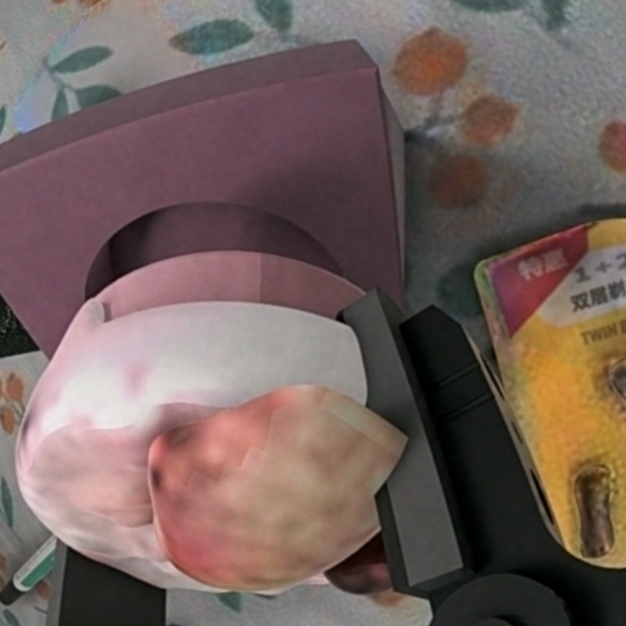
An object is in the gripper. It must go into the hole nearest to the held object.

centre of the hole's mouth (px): (216, 321)
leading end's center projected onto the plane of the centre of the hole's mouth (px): (247, 270)
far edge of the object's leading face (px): (225, 468)

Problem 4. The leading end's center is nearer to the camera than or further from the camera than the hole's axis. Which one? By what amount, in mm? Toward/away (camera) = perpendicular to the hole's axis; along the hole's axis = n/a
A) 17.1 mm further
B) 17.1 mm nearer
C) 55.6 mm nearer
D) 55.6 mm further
B

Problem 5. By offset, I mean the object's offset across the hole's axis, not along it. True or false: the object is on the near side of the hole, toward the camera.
True
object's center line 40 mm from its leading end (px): (224, 609)
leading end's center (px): (237, 386)
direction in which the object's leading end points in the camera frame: [0.03, -0.76, 0.65]
